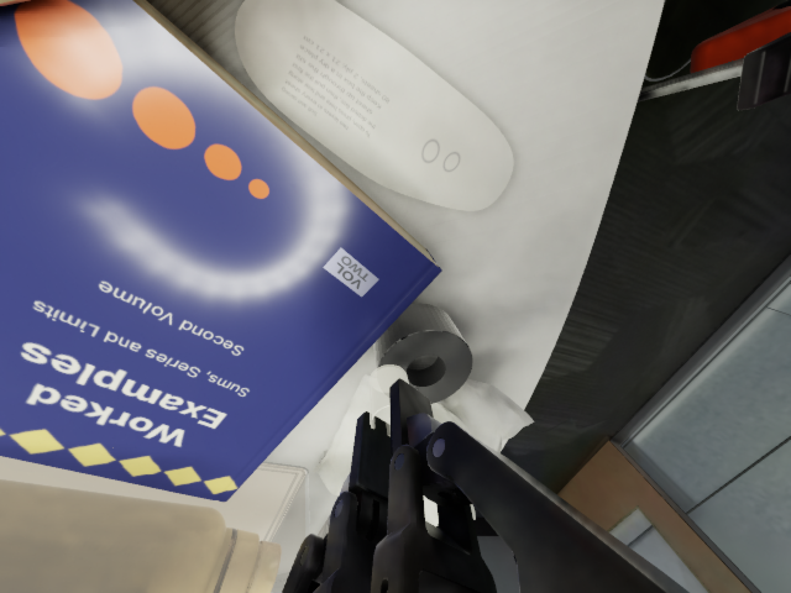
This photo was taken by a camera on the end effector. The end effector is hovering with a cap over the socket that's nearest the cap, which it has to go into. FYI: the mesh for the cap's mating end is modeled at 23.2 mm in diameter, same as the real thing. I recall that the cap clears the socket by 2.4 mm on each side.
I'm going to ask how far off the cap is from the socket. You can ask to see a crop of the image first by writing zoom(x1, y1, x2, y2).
zoom(290, 270, 480, 460)
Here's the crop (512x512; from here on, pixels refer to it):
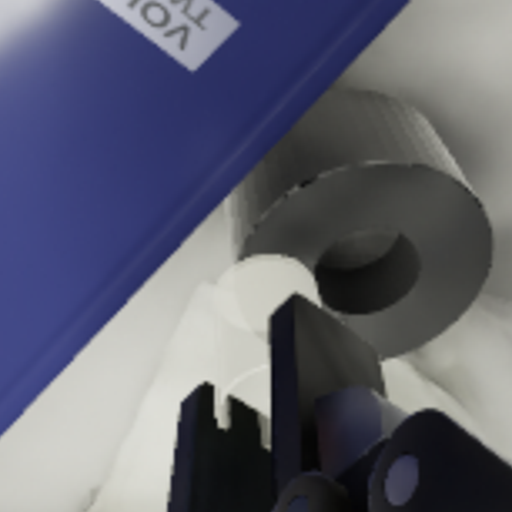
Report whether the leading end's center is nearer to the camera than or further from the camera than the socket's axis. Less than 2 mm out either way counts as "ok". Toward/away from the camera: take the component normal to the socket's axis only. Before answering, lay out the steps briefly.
Leading end at [264, 292], socket at [367, 273]
Gap along the axis ≈ 16.5 mm
Pushed straight in, it lands at [256, 243]
Its miss has a component of 58.0 px nearer to the camera
Scale that way ≈ 3.11 px/mm
Offset = 58.0 / 3.11 = 18.6 mm
Final answer: nearer
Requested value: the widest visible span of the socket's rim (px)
111
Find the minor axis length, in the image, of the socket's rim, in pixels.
82
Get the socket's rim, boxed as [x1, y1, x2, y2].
[312, 228, 420, 314]
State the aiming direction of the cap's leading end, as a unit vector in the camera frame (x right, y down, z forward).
[-0.12, -0.45, 0.89]
